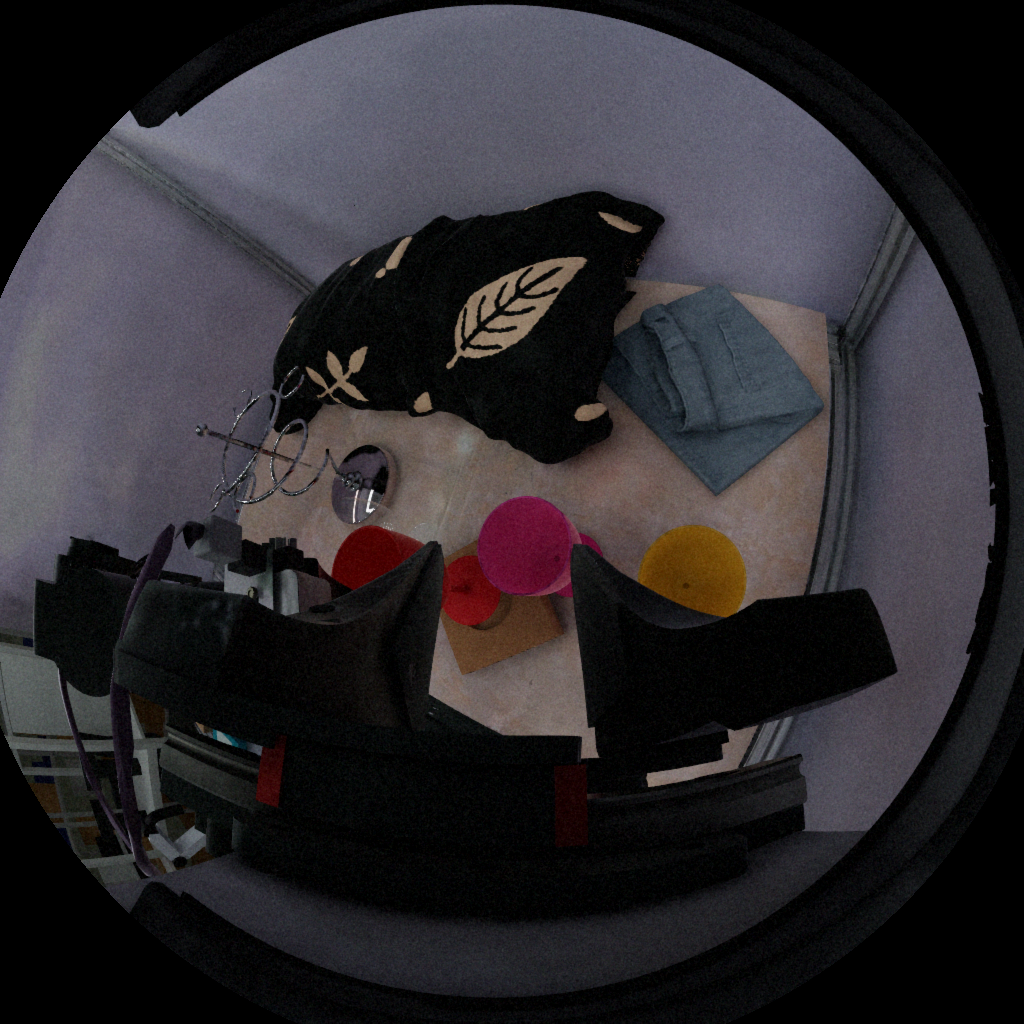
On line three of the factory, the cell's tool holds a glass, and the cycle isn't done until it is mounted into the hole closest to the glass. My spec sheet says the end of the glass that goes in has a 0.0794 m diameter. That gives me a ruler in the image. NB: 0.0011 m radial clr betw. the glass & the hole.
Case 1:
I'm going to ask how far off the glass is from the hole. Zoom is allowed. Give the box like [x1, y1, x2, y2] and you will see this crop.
[300, 430, 550, 680]
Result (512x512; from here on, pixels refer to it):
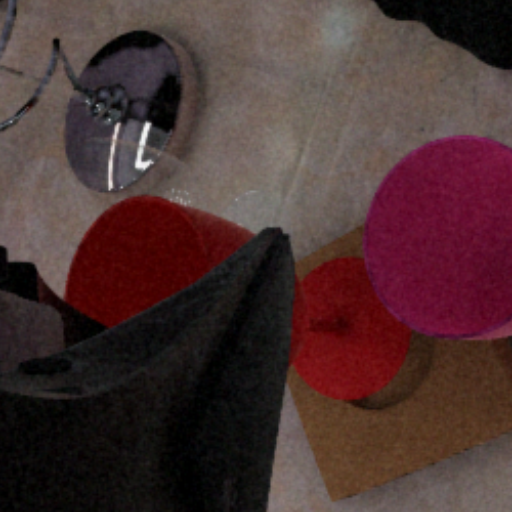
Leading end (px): x=346, y=328
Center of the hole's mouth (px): x=371, y=342
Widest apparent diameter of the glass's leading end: 143 px
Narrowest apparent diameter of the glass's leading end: 125 px
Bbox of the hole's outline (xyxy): [313, 274, 434, 409]
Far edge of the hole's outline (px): x=313, y=337
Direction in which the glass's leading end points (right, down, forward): [0.39, 0.23, 0.89]
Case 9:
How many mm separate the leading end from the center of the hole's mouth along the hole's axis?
Unclear at this size: about 22 to 70 mm. A closer look would settle it.
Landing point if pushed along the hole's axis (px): x=380, y=331
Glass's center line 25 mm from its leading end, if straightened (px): x=323, y=326
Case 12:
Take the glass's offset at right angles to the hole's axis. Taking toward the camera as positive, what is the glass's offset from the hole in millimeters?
5.3 mm
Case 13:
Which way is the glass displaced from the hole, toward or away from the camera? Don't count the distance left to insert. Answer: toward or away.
toward
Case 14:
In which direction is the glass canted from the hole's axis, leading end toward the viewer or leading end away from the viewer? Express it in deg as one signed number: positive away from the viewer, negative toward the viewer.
0
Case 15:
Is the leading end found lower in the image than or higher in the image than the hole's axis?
Higher
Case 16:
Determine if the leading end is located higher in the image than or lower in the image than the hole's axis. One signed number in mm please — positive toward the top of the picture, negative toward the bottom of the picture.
6.9
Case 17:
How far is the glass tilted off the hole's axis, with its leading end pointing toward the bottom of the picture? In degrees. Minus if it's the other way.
1
